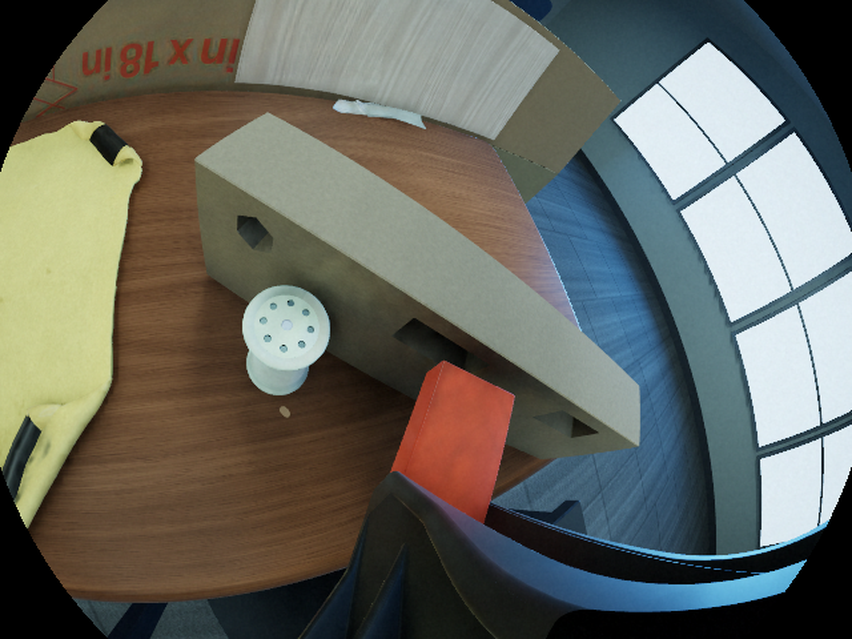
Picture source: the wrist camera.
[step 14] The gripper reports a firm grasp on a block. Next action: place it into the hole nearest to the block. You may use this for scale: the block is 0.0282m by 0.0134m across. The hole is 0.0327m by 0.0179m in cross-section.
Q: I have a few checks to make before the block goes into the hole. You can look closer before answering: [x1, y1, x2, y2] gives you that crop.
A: [280, 230, 580, 530]
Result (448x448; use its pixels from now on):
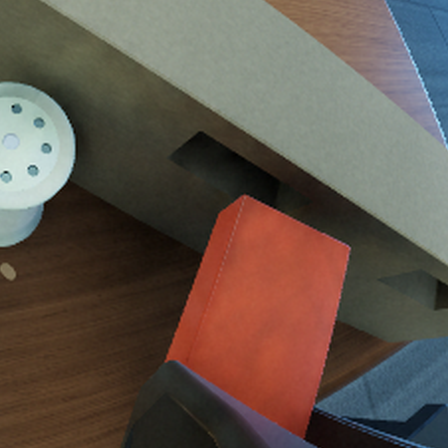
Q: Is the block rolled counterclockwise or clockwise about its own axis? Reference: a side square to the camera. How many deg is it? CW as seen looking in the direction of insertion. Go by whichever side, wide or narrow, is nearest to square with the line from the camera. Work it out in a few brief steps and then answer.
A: Across its leading end, its midline runs from (230,202) to (334,253)
Square to the camera, that would run from (225,213) to (345,245)
So it's rolled about 25° clockwise
Answer: 25° clockwise
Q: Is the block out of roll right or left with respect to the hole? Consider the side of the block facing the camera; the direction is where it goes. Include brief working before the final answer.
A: Across its leading end, its midline runs from (230,202) to (334,253)
Matched to the hole, that would run from (234,200) to (329,255)
So it's rolled about 8° left
Answer: Left
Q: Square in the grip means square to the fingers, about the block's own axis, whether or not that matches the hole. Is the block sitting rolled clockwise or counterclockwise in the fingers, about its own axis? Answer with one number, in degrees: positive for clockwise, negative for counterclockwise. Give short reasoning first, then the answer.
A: Across its leading end, its midline runs from (230,202) to (334,253)
Square in the fingers, that would run from (233,201) to (331,254)
So it's rolled about 5° counterclockwise
Answer: -5
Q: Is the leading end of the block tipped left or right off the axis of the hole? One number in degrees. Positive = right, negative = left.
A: 0
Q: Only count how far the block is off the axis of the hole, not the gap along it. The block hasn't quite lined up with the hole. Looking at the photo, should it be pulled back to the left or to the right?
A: It should be pulled back to the left.
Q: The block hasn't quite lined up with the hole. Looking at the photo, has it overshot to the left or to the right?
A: It has overshot to the right.
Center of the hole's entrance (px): (239,180)
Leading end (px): (284,229)
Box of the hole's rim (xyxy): [166, 130, 314, 219]
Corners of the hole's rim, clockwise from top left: (166,157), (200,130), (314,201), (270,219)
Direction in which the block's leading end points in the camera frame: [0.31, -0.77, 0.56]
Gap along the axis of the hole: 9.7 mm
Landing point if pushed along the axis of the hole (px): (294,193)
